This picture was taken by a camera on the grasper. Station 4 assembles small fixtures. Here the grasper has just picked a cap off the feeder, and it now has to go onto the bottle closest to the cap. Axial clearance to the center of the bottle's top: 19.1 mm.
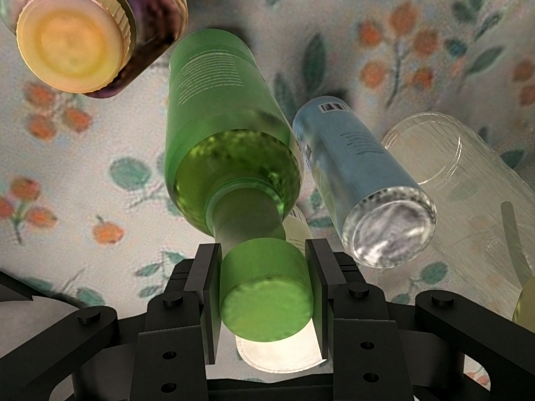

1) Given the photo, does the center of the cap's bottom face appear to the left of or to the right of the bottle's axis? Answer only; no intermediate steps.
Right
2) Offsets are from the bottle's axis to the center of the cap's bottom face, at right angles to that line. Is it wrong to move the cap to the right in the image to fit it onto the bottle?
Yes
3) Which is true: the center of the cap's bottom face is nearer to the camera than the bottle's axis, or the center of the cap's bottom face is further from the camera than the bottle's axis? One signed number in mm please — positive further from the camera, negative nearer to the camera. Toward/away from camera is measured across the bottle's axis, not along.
-1.6
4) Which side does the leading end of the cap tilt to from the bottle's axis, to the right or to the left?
Right
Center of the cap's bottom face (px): [263, 271]
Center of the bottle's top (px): [251, 242]
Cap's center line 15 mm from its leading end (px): [267, 305]
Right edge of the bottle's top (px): [285, 233]
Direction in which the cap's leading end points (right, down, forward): [-0.07, -0.55, 0.83]
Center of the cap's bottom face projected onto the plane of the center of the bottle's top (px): [255, 237]
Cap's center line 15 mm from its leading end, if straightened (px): [271, 304]
